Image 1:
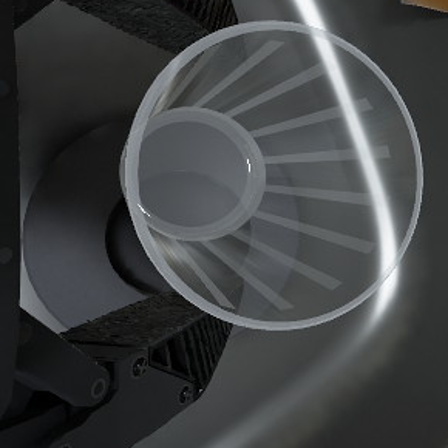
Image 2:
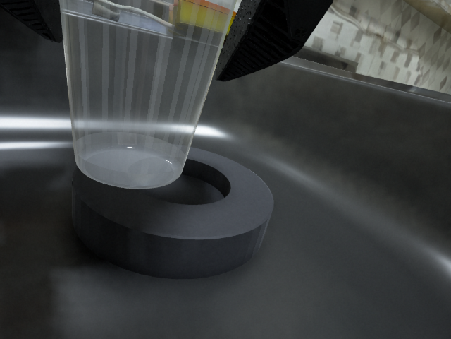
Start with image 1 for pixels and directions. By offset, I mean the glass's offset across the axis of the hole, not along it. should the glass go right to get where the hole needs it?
no
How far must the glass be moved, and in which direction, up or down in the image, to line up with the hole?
31.1 mm down
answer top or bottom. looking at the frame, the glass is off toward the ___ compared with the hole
top
